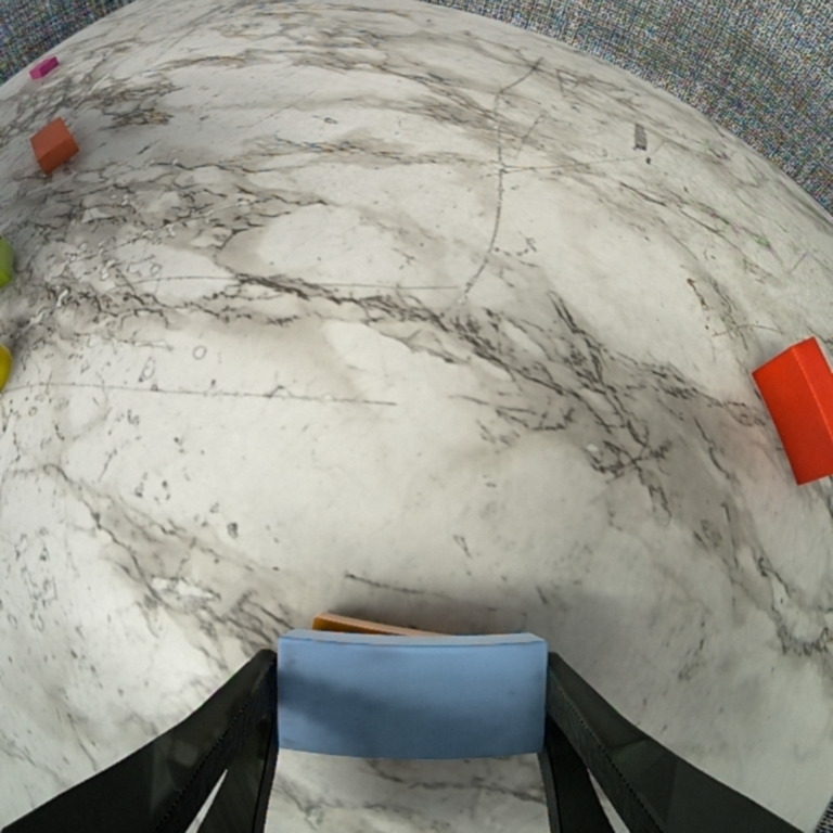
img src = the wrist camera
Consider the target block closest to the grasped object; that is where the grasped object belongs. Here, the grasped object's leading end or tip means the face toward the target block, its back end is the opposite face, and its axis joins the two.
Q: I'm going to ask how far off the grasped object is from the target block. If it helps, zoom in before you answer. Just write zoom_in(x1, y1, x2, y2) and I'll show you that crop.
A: zoom_in(250, 433, 650, 833)
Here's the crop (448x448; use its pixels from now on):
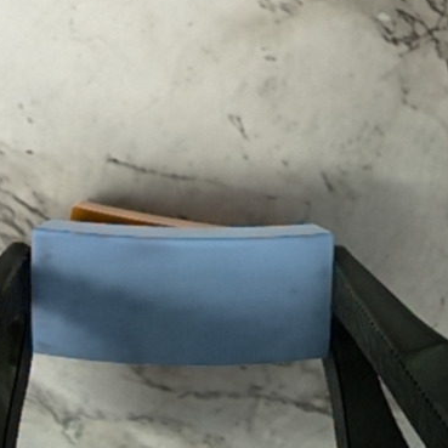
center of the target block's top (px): [180, 283]
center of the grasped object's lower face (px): [181, 286]
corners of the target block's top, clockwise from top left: [71, 204], [306, 240], [285, 344], [51, 312]
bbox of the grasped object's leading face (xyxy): [49, 218, 315, 335]
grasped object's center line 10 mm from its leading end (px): [181, 299]
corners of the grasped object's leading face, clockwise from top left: [49, 218], [315, 223], [311, 335], [49, 331]
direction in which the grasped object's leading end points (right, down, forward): [-0.01, 0.35, 0.94]
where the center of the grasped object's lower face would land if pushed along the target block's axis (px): [179, 277]

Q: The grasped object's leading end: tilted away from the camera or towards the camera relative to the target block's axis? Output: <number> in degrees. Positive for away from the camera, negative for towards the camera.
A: +1

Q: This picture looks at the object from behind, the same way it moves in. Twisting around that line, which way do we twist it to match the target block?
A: Clockwise.

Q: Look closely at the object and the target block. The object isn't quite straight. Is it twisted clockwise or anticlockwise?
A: anticlockwise

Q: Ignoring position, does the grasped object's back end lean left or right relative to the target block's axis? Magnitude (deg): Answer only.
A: left, 4°

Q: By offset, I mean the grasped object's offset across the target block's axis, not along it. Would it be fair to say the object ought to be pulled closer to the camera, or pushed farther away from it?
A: pushed

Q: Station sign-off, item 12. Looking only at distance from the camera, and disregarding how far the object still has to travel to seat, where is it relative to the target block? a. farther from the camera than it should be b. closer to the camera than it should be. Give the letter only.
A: b
